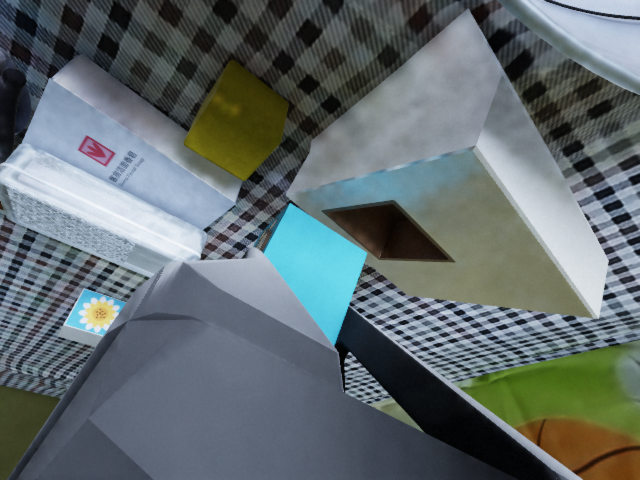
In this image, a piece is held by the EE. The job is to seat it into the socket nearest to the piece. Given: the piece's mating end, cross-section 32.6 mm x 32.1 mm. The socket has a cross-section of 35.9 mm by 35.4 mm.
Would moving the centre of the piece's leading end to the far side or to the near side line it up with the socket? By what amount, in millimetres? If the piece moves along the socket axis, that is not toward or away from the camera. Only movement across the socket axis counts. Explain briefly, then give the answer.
Leading end at (310, 242), socket at (385, 235)
Gap along the axis ≈ 16.7 mm
Pushed straight in, it lands at (328, 205)
Its miss has a component of 2.9 px to the near side
Scale that way ≈ 1.11 px/mm
Offset = 2.9 / 1.11 = 2.6 mm
So: 2.6 mm to the far side
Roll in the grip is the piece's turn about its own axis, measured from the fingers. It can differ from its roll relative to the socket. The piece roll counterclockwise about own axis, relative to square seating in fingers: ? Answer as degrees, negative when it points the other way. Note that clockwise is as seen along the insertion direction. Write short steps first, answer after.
Across its leading end, its midline runs from (272, 219) to (345, 264)
Square in the fingers, that would run from (274, 217) to (343, 265)
So it's rolled about 6° counterclockwise
So: +6
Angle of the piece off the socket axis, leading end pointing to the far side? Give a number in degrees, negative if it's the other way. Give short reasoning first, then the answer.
Leading end at (310, 242)
10 mm back along its center line: (299, 264)
If it were straight, that would be at (298, 265)
The difference has a component of 1.1 px to the near side
At about 0.76 px/mm, that's 1.1 / 0.76 = 1.4 mm
Its tail end leans asin(1.4 / 10) = 8° that way, so its leading end points to the far side
So: +8
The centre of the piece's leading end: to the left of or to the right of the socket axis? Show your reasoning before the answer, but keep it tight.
Leading end at (310, 242), socket at (385, 235)
Gap along the axis ≈ 16.7 mm
Pushed straight in, it lands at (328, 205)
Its miss has a component of 63.6 px left
Scale that way ≈ 2.59 px/mm
Offset = 63.6 / 2.59 = 24.6 mm
So: Left
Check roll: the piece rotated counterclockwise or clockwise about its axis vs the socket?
Counterclockwise
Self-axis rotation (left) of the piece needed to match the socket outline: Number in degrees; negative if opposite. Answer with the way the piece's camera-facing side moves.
-17
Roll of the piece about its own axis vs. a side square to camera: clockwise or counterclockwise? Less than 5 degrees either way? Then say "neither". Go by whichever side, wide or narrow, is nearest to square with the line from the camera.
Clockwise
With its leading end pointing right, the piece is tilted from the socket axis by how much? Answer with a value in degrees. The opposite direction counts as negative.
-2
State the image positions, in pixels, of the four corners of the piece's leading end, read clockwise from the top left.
(288, 201), (368, 252), (326, 273), (260, 233)
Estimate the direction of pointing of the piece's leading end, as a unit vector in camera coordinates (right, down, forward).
[0.37, -0.80, 0.48]
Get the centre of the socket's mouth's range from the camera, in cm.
14.0 cm
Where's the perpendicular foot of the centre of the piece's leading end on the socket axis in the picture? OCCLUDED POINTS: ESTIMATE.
(369, 272)
